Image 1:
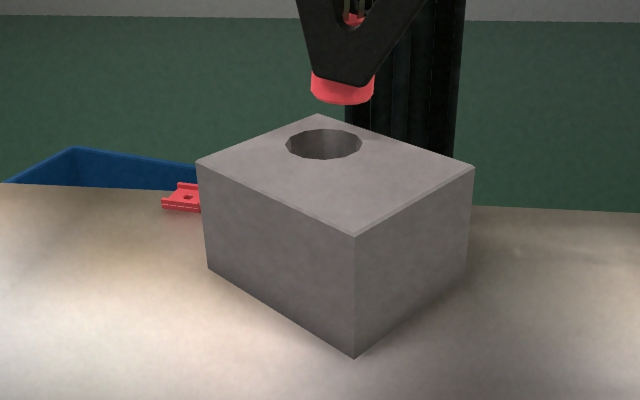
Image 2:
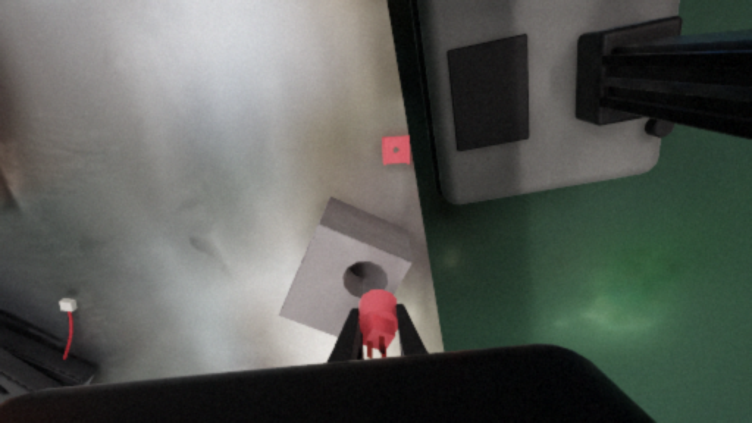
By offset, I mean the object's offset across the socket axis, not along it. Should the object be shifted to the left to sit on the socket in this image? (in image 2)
Yes
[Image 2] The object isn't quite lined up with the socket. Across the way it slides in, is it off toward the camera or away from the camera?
away
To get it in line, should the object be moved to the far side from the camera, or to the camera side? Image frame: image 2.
To the camera side, 3.0 mm.
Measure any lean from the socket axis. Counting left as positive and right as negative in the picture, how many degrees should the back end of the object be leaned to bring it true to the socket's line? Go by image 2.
2°
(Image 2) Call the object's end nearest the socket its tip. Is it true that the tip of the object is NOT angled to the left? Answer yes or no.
no
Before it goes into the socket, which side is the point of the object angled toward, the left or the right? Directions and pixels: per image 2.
It's angled toward the left.
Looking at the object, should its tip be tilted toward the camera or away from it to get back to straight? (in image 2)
away
